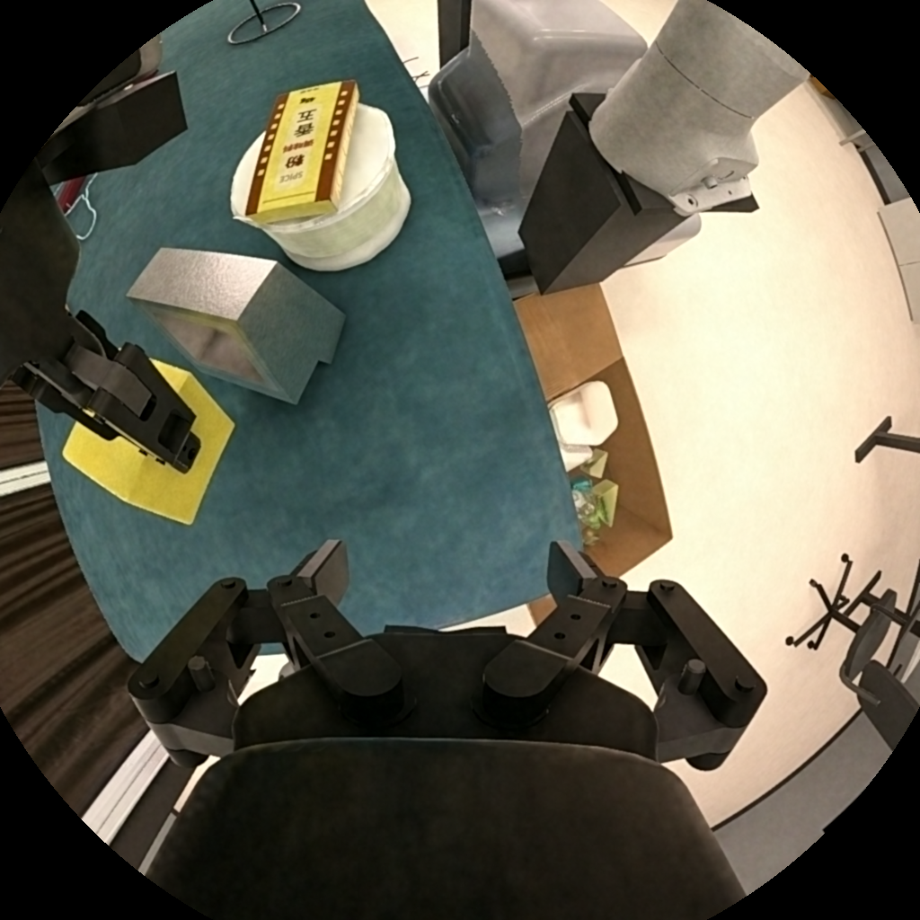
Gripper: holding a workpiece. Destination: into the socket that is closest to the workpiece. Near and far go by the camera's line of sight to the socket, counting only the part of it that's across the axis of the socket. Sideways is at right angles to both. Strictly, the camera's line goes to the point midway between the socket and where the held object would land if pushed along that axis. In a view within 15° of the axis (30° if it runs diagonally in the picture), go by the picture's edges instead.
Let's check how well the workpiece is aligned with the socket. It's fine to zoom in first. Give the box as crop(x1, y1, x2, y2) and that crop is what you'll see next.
crop(10, 250, 370, 610)
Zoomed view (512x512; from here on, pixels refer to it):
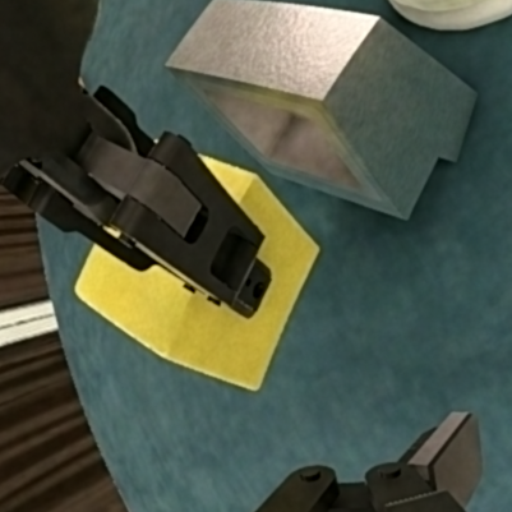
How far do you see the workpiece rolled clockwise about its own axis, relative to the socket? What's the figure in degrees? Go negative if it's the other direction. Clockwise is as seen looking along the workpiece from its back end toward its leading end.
+1
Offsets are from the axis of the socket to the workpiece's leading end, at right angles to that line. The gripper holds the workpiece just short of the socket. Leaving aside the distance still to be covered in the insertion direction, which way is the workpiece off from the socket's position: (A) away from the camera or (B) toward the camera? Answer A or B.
B
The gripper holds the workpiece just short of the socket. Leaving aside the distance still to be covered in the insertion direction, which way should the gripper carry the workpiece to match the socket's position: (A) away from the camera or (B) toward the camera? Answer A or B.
A
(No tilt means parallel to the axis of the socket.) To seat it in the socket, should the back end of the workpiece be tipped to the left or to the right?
right
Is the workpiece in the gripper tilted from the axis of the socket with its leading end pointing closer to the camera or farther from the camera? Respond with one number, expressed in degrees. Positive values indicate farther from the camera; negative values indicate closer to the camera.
+4
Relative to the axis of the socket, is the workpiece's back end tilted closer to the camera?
yes
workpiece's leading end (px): [238, 193]
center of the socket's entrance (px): [284, 141]
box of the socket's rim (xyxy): [198, 87, 369, 193]
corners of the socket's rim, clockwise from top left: [198, 87], [309, 115], [369, 193], [268, 159]
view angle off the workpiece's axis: 79°
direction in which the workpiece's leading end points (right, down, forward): [0.29, -0.89, 0.35]
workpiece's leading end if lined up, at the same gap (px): [251, 203]
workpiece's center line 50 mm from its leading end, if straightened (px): [192, 299]
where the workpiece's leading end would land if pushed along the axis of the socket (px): [273, 129]
